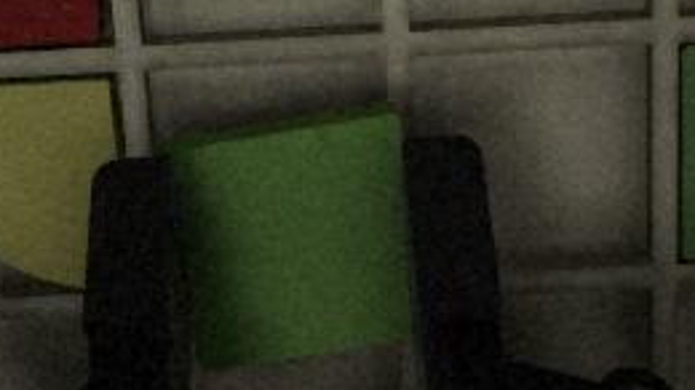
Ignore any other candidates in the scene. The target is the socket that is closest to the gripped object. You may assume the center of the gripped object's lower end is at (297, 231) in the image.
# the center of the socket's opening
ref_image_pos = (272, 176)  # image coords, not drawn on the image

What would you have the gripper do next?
Turn the gripped object 7° clockwise, as seen from its rear end. Shift the gripped object 3.1 mm to the left and 2.9 mm nearer to the camera. Then slide it straight in.
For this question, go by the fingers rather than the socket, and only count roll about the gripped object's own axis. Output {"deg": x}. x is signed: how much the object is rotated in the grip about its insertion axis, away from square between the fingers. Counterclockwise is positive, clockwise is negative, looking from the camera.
{"deg": 6}
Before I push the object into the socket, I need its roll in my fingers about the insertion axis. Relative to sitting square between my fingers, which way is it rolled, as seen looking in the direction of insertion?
Counterclockwise
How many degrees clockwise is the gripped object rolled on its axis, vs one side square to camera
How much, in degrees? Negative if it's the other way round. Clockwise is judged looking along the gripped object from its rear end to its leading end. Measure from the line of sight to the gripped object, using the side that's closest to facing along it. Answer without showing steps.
-11
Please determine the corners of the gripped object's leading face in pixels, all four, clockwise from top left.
(155, 141), (396, 100), (434, 318), (202, 356)
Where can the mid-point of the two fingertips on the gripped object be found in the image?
(292, 211)
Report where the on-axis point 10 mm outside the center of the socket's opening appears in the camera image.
(269, 215)
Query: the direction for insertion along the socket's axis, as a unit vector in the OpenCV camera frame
[0.00, -0.24, 0.97]
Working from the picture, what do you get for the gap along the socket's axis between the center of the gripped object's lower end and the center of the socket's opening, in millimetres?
7.4
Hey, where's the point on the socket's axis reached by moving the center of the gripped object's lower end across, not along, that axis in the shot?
(269, 204)
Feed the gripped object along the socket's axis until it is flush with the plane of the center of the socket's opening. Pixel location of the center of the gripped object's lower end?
(298, 202)
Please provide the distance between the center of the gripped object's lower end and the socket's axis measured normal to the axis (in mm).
4.3
